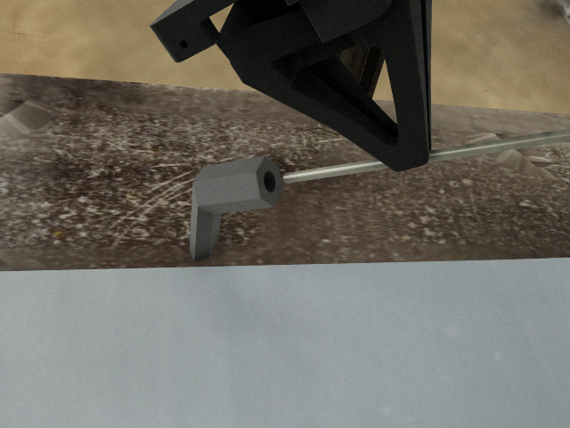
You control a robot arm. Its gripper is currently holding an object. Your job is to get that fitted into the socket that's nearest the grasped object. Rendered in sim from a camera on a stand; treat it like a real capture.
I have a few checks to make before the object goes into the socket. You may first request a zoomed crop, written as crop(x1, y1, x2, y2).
crop(240, 110, 350, 220)
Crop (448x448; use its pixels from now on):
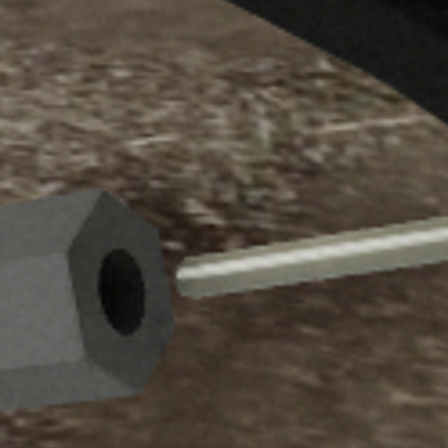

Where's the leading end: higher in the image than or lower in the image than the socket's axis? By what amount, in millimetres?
0.4 mm higher

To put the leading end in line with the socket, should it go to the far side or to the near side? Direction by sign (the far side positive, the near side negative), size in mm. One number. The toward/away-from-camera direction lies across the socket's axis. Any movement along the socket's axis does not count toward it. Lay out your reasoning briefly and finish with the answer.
Leading end at x=182, y=279, socket at x=122, y=291
Gap along the axis ≈ 4.7 mm
Pushed straight in, it lands at x=147, y=284
Its miss has a component of 25.3 px to the far side
Scale that way ≈ 4.63 px/mm
Offset = 25.3 / 4.63 = 5.5 mm
=> -5.5

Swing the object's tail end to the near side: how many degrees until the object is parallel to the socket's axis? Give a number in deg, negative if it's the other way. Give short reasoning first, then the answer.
If it were straight, the object would be seen about 60° from end-on
It's seen about 60° from end-on
Its tail end leans 60 - 60 = 0°
=> 0
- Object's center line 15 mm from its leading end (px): x=300, y=261
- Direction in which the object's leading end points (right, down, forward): [-0.86, 0.10, 0.50]
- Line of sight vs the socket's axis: 58°
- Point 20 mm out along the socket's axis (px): x=280, y=269
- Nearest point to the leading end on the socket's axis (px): x=158, y=286
